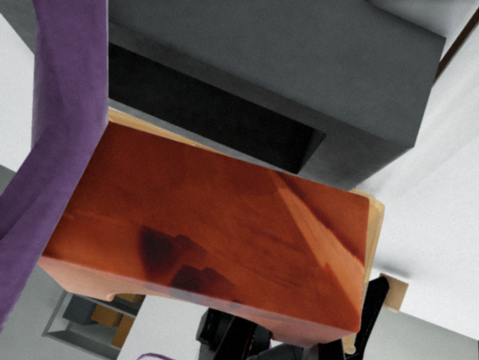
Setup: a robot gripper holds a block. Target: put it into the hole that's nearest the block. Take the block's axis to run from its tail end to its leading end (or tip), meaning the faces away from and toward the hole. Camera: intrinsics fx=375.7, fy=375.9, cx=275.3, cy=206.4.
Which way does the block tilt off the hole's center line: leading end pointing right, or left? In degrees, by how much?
left, 4°
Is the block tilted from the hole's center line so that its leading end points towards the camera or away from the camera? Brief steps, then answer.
If it were straight, the block would be seen about 77° from end-on
It's seen about 61° from end-on
Its tail end leans 77 - 61 = 16° towards the camera, so its leading end points away from the camera
Answer: away
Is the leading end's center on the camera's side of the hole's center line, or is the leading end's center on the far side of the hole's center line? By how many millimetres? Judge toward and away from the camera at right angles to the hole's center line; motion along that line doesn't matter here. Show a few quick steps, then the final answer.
Leading end at (229, 190), hole at (192, 109)
Gap along the axis ≈ 14.2 mm
Pushed straight in, it lands at (251, 139)
Its miss has a component of 2.1 px away from the camera
Scale that way ≈ 1.53 px/mm
Offset = 2.1 / 1.53 = 1.4 mm
Answer: far side, 1.4 mm
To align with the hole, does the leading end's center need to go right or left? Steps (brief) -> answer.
Leading end at (229, 190), hole at (192, 109)
Gap along the axis ≈ 14.2 mm
Pushed straight in, it lands at (251, 139)
Its miss has a component of 65.9 px right
Scale that way ≈ 4.2 px/mm
Offset = 65.9 / 4.2 = 15.7 mm
Answer: left
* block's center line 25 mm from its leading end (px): (201, 291)
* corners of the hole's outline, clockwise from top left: (39, 12), (327, 134), (296, 175), (90, 90)
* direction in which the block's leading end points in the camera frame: [0.18, -0.86, 0.47]
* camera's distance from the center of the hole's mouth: 9.4 cm
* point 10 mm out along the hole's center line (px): (175, 146)
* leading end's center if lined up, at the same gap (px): (167, 161)
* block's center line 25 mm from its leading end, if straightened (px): (188, 290)
